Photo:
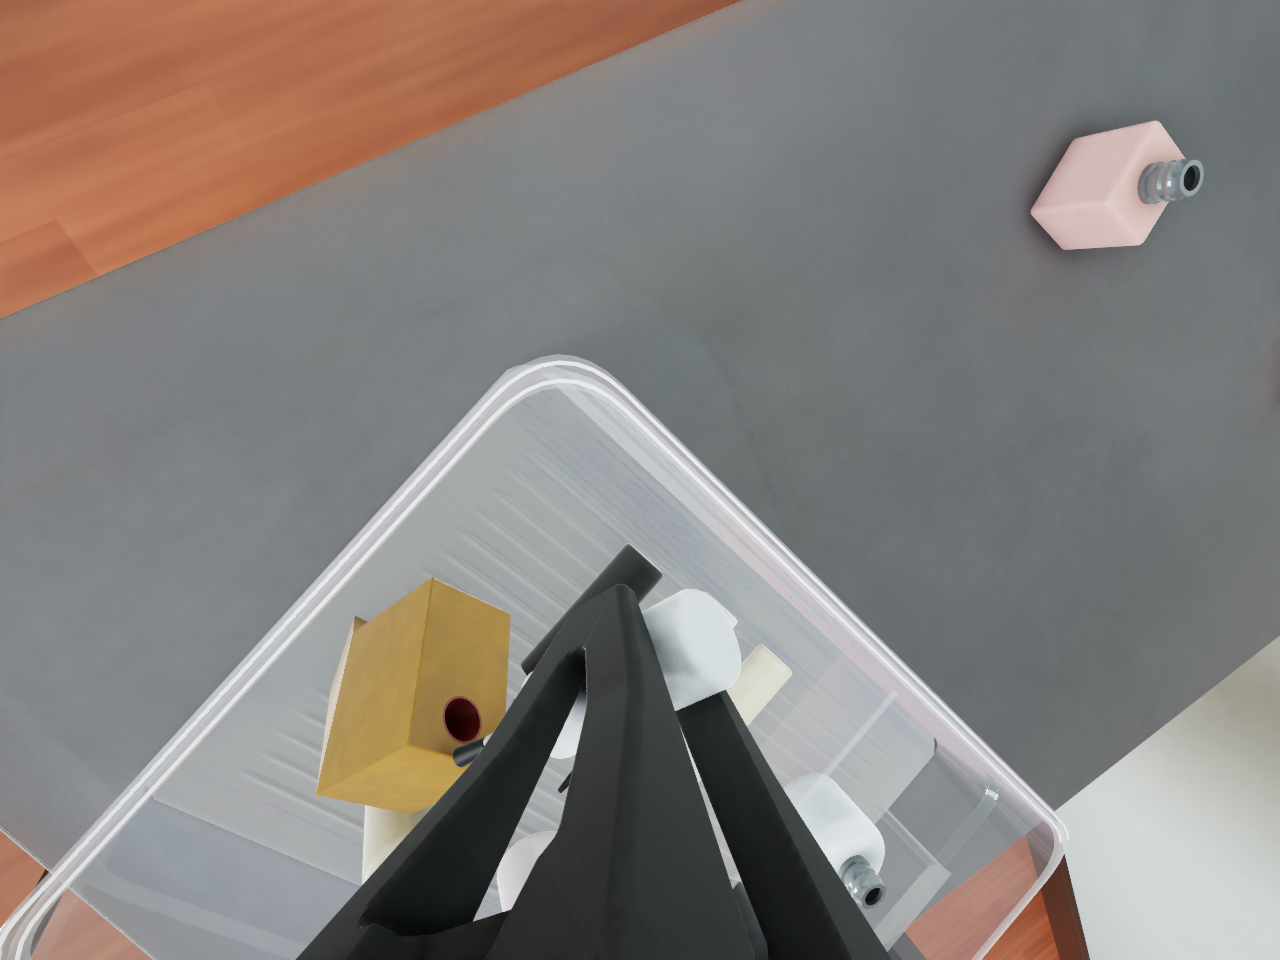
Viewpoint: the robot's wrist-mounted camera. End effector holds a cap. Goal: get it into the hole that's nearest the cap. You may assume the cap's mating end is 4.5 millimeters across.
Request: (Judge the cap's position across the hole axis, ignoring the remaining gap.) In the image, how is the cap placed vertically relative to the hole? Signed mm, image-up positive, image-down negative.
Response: -7.4 mm

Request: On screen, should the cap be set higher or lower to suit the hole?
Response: higher

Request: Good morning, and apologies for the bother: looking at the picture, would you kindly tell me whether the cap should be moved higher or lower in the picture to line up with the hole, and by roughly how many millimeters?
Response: Higher, by 7.4 mm

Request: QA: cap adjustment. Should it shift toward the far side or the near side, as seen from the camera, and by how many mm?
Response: Far side, 6.3 mm

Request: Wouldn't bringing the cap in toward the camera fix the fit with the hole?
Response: No

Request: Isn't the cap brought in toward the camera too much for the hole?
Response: Yes

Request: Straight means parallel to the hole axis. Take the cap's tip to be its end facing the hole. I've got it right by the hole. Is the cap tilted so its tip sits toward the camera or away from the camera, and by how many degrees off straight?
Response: Tip away from the camera, 2°

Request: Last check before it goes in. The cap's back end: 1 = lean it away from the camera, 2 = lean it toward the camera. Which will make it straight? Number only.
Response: 1
